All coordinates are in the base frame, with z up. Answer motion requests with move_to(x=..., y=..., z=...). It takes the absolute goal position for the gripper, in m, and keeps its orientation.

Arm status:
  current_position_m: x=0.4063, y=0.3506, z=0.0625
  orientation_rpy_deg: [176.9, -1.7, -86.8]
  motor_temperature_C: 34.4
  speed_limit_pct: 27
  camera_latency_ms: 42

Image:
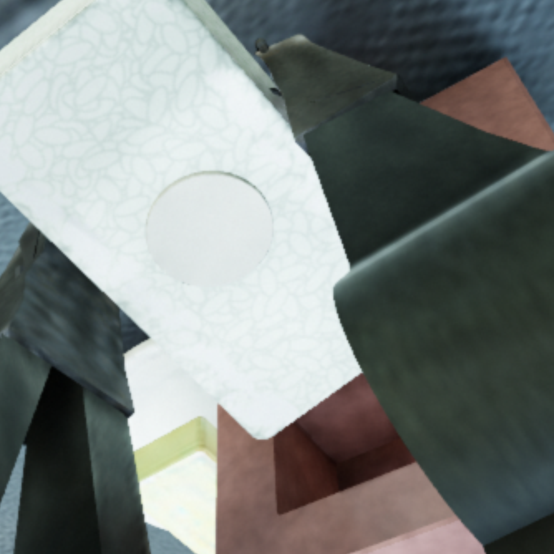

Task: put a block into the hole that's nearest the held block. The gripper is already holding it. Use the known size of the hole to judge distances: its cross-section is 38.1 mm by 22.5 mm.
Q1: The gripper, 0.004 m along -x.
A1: move_to(x=0.4023, y=0.3506, z=0.0625)
